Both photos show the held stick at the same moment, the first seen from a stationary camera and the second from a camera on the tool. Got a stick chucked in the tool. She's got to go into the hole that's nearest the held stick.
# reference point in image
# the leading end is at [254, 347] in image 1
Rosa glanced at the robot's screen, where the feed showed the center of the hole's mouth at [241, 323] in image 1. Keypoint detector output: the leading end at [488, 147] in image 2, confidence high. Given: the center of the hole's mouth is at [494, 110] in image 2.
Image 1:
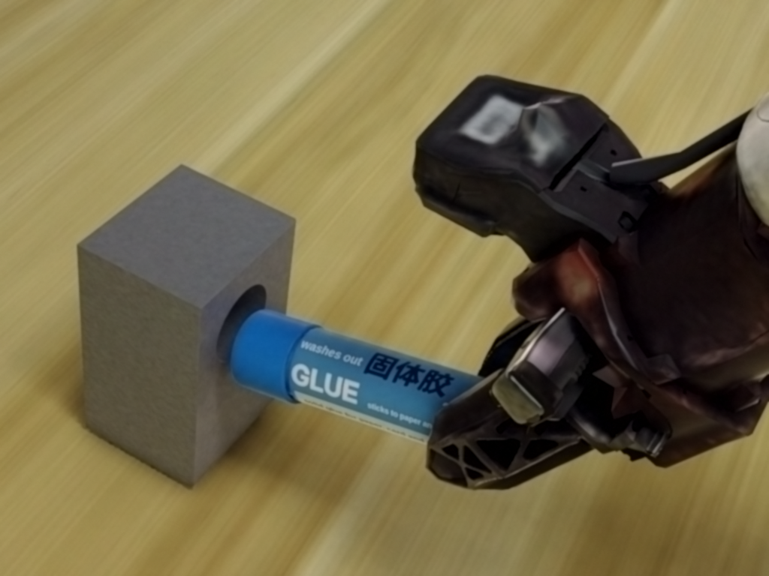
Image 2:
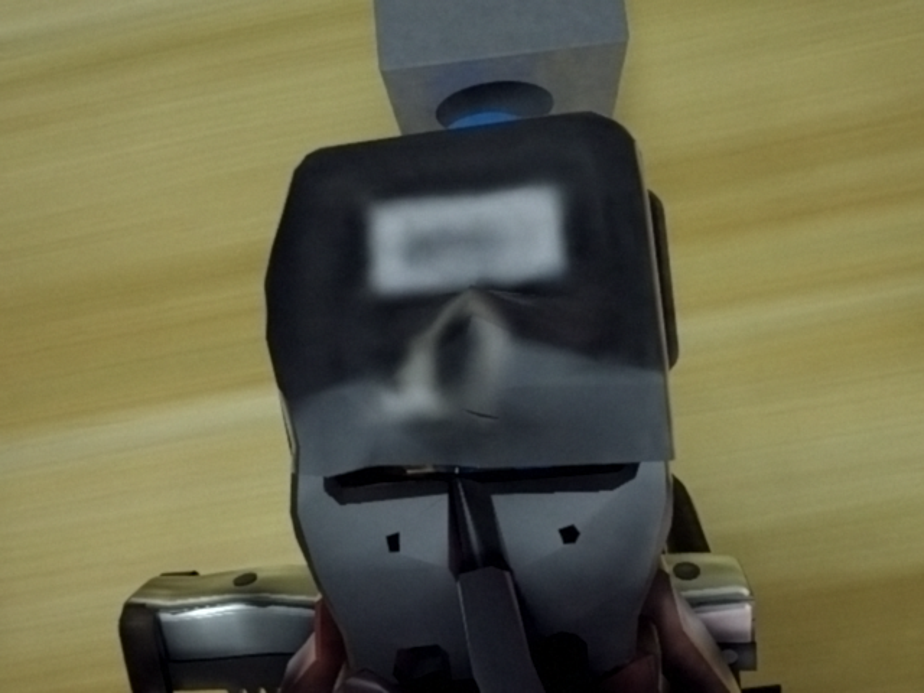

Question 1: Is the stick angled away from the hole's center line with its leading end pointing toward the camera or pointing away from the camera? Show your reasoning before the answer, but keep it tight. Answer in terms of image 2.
Leading end at [488, 147]
10 mm back along its center line: [491, 180]
If it were straight, that would be at [493, 185]
The difference has a component of 3.9 px toward the camera
At about 1.56 px/mm, that's 3.9 / 1.56 = 2.5 mm
Its back end leans asin(2.5 / 10) = 14° that way, so its leading end points away from the camera
Answer: away
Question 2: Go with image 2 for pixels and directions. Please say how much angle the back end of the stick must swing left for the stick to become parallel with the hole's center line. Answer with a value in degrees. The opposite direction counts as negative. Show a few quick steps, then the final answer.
Leading end at [488, 147]
10 mm back along its center line: [491, 180]
If it were straight, that would be at [493, 185]
The difference has a component of 1.0 px left
At about 4.16 px/mm, that's 1.0 / 4.16 = 0.2 mm
Its back end leans asin(0.2 / 10) = 1° that way, so its leading end points right
Answer: -1
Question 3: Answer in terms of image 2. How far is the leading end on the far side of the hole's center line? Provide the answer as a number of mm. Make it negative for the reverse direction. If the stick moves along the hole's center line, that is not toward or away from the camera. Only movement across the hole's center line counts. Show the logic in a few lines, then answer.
Image 2: leading end at [488, 147], hole at [494, 110]
Image 1: leading end at [254, 347], hole at [241, 323]
Let g be the gap along the axis, d the offset away from image 2's camera, and s the offset to the right in image 2
s ≈ -2.3 mm
In image 2 it looks 8.6 mm out along the axis: 0.9 g + 0.44 d = 8.6
In image 1 it looks 5.1 mm across the axis (down is positive): 0.65 d - 0.76 s = 5.1
Solving: g = 7.0 mm, d = 5.2 mm
Answer: 5.2
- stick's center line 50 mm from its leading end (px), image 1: [385, 390]
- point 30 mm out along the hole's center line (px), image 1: [319, 363]
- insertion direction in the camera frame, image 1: [-0.86, -0.42, 0.29]
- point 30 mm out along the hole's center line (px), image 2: [507, 228]
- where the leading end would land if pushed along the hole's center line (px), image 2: [486, 120]
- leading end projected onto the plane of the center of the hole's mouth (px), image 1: [237, 338]
